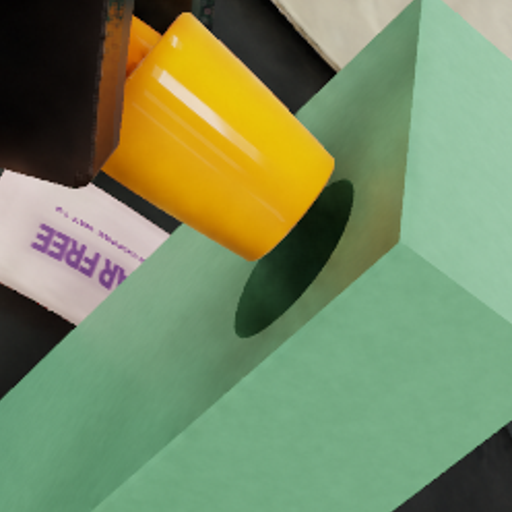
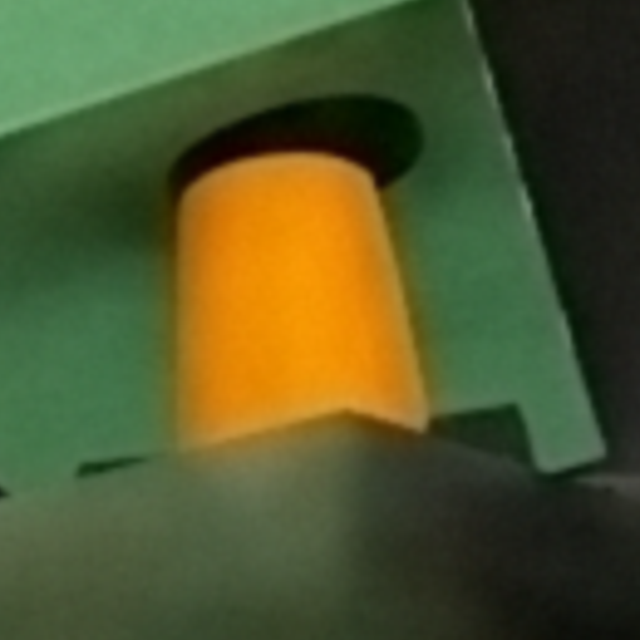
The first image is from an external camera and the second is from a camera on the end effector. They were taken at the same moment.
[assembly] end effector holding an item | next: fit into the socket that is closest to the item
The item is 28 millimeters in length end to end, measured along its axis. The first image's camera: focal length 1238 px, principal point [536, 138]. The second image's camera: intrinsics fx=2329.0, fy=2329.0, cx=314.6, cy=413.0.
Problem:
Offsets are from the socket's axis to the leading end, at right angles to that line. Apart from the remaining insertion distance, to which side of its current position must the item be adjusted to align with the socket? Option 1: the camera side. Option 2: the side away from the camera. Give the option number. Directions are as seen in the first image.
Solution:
2
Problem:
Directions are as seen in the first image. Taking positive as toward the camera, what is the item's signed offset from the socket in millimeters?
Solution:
+1 mm
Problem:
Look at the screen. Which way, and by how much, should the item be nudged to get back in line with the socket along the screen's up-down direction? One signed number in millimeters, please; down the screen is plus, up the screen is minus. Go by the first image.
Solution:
+4 mm
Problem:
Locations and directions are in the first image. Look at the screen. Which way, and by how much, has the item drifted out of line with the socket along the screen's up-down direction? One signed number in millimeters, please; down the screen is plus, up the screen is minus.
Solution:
-4 mm
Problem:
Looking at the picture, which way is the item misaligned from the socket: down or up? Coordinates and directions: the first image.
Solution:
Up
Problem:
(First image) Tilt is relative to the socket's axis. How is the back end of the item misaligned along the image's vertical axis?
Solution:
Tilted up
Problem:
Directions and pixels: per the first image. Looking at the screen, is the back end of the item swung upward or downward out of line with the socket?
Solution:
upward
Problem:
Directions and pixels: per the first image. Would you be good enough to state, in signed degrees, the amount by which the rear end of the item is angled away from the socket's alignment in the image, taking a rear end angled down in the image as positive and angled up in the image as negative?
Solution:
-3°
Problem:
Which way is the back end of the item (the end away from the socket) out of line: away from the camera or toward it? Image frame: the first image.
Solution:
Away from the camera
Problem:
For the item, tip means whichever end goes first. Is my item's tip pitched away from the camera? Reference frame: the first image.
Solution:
No.
